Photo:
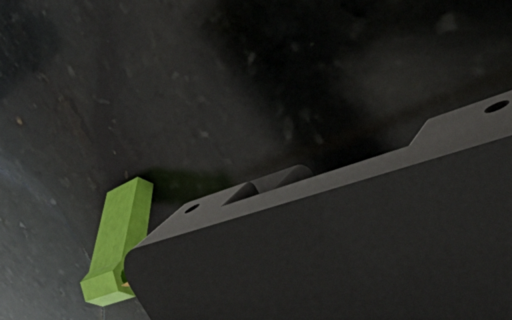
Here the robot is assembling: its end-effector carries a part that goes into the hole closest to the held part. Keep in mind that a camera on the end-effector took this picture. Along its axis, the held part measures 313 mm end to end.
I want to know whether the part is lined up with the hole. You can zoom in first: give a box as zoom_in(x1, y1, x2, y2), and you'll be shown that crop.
zoom_in(50, 220, 150, 320)
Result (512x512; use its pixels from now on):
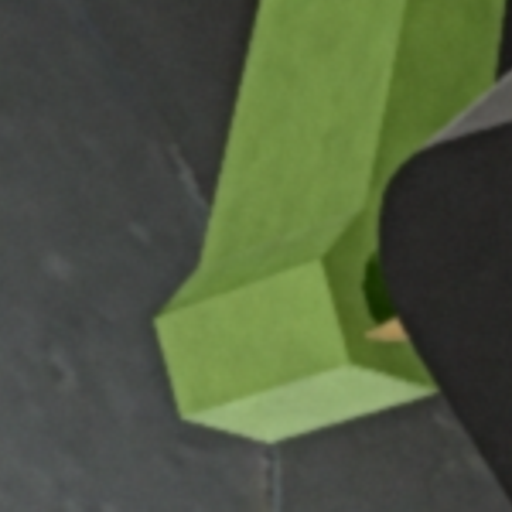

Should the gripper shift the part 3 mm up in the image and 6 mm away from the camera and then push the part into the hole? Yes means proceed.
No. Swing the part's tail end 3 degrees up in the image, pivoting on its leading end. Then make that move, and guide it straight in.
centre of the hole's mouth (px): [409, 288]
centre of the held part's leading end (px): [367, 335]
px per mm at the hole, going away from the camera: 9.4
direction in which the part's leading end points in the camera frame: [-0.71, 0.27, 0.65]
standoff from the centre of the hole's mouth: 1 mm
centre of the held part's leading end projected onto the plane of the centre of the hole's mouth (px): [361, 337]
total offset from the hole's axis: 7 mm
